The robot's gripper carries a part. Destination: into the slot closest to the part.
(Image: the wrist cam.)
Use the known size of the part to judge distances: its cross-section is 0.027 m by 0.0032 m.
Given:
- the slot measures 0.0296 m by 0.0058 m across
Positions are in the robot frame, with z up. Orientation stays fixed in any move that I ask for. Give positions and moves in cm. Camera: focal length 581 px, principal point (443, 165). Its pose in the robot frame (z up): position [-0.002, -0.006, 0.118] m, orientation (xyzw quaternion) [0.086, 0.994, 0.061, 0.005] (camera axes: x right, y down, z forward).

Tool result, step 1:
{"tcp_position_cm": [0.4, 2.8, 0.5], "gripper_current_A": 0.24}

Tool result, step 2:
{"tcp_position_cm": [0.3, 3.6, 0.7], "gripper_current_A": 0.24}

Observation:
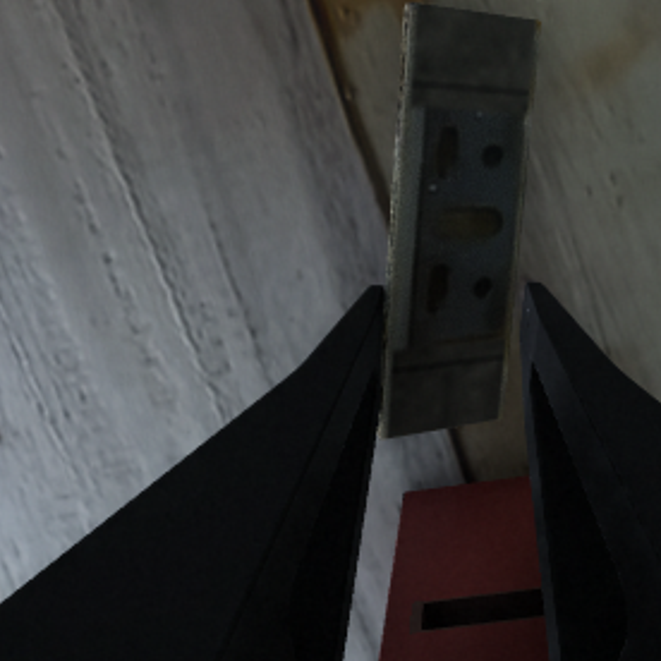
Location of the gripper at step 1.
[0.4, 2.8, 0.5]
